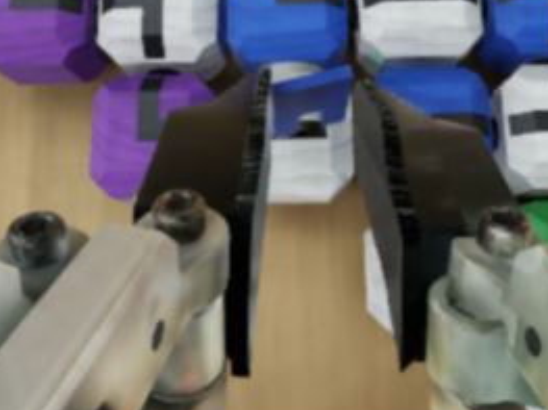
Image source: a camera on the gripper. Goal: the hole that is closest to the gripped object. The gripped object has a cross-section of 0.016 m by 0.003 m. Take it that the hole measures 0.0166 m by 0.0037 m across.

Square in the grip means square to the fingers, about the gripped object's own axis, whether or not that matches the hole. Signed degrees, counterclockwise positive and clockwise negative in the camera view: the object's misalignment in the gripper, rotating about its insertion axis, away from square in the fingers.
18°
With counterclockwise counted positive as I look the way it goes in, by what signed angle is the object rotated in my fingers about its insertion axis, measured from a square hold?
18°
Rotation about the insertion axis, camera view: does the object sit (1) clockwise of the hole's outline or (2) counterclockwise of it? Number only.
2
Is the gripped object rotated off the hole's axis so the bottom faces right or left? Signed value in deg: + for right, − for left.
-3
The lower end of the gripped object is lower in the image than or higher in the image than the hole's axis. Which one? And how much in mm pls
0.6 mm lower
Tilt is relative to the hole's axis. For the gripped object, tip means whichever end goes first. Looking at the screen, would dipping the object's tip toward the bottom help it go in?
No
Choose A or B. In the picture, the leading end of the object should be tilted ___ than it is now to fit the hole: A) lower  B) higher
B
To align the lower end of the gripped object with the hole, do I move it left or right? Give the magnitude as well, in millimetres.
4.2 mm left
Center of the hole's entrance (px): (288, 128)
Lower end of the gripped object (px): (307, 128)
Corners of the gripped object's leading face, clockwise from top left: (273, 132), (338, 115), (341, 124), (275, 141)
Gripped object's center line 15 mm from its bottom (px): (310, 97)
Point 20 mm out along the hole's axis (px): (285, 109)
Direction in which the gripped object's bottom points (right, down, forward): [-0.02, 0.44, 0.90]
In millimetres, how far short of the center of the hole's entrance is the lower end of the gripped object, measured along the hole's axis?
Can't tell exactly from nearly end-on: probably 0 to 6 mm. A side view would help.
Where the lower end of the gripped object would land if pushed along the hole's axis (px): (307, 131)
